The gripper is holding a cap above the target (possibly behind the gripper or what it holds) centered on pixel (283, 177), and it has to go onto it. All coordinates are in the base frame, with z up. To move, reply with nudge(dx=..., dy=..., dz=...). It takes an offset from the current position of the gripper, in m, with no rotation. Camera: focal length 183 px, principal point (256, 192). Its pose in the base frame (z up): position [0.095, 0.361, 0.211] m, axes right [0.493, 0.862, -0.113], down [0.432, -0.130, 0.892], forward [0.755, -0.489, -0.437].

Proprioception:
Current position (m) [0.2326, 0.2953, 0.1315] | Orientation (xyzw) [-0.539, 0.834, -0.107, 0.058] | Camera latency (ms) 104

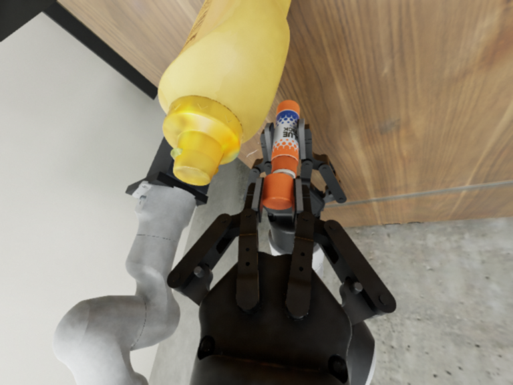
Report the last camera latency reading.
104 ms
